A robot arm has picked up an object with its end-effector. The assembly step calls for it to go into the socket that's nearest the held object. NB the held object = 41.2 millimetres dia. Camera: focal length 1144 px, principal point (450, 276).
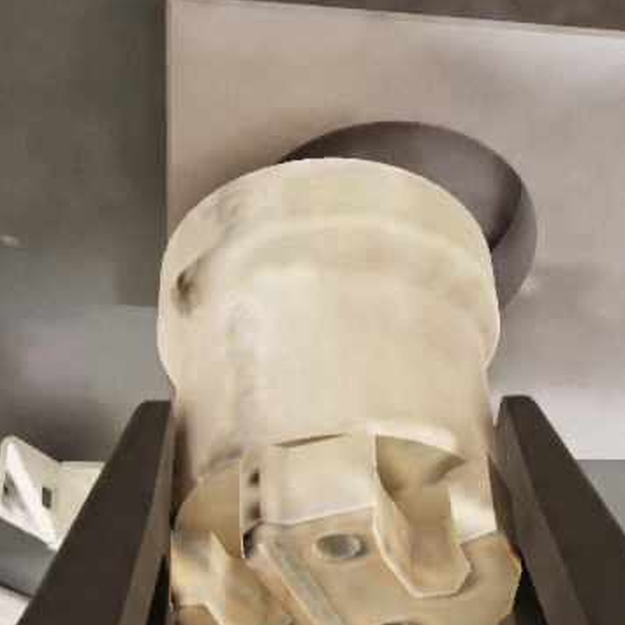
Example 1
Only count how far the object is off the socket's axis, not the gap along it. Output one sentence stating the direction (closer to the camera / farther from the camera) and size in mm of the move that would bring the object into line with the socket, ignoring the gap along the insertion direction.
Move it 5 mm farther from the camera.
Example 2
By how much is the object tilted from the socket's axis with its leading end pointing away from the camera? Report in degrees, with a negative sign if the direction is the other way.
-4
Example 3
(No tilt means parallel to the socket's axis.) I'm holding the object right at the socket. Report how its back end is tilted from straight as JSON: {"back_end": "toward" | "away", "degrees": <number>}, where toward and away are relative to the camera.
{"back_end": "away", "degrees": 4}
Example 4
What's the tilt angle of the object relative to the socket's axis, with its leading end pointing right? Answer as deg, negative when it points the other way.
1
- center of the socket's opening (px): (387, 250)
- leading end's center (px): (328, 279)
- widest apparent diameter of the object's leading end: 329 px
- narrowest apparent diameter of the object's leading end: 231 px
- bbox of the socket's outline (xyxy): [232, 120, 536, 359]
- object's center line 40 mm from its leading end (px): (341, 565)
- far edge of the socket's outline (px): (395, 358)
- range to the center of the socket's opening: 15.5 cm
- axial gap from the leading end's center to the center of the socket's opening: 11 mm
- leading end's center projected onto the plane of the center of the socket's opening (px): (325, 225)
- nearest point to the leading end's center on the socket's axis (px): (394, 304)
